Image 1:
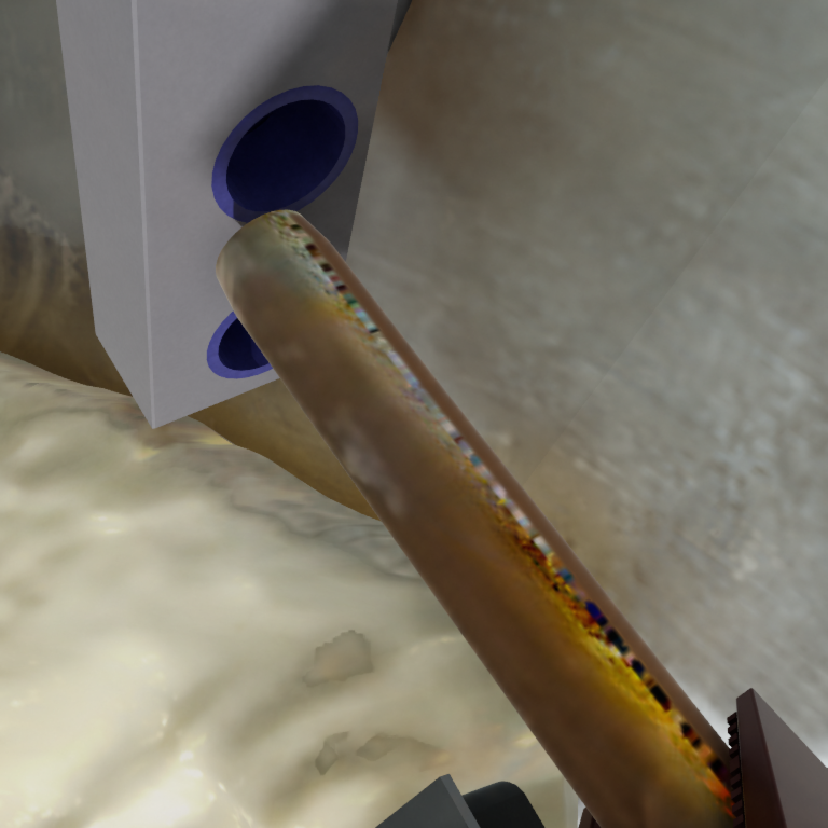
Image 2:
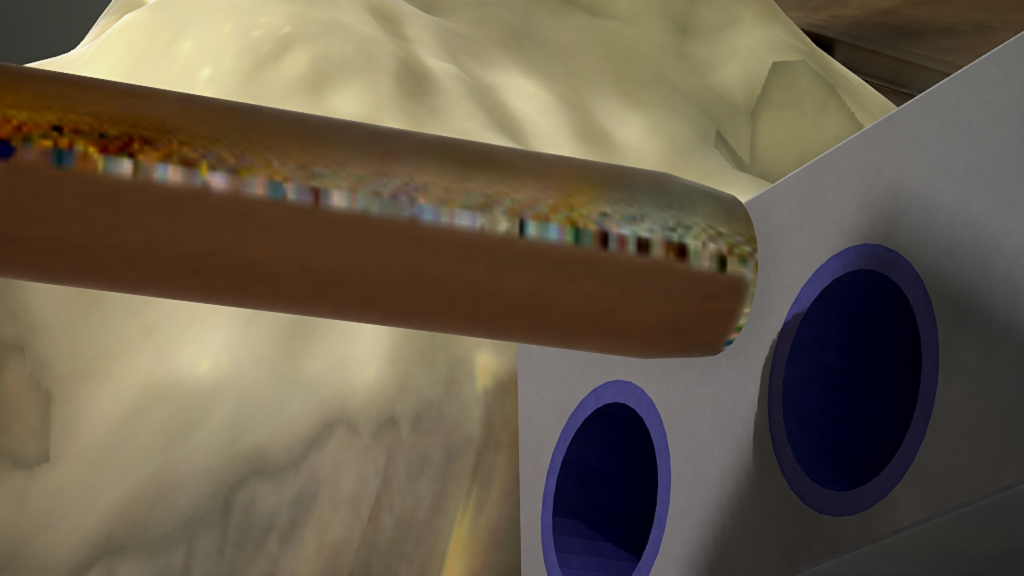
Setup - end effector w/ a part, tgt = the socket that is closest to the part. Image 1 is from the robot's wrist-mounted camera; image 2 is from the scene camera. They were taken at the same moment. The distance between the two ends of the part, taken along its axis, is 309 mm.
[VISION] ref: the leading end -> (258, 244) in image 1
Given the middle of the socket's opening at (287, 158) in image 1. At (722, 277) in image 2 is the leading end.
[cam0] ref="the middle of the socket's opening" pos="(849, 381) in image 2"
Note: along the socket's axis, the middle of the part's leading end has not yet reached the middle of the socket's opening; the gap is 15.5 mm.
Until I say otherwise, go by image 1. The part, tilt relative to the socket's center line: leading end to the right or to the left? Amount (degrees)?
1° left
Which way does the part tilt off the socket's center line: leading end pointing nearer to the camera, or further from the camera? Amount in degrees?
3° nearer
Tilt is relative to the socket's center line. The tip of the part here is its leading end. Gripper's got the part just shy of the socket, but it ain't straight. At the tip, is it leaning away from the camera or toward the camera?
Toward
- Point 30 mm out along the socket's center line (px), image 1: (353, 241)
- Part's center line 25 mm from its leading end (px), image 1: (316, 320)
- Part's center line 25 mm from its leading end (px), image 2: (573, 257)
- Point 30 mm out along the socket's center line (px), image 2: (675, 348)
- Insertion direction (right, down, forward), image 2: [0.86, 0.17, 0.47]
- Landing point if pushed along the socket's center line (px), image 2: (808, 295)
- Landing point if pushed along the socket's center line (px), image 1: (226, 201)
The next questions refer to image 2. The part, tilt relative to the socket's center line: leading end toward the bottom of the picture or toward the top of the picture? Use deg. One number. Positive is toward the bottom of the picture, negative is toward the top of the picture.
-3
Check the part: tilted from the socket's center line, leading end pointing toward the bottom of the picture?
No
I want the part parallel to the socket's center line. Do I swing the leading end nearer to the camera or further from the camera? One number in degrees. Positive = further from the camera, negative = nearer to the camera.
1
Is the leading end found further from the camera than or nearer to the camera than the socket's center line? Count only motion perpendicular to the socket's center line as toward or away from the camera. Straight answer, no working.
Further
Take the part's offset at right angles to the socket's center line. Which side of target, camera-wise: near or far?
Far.
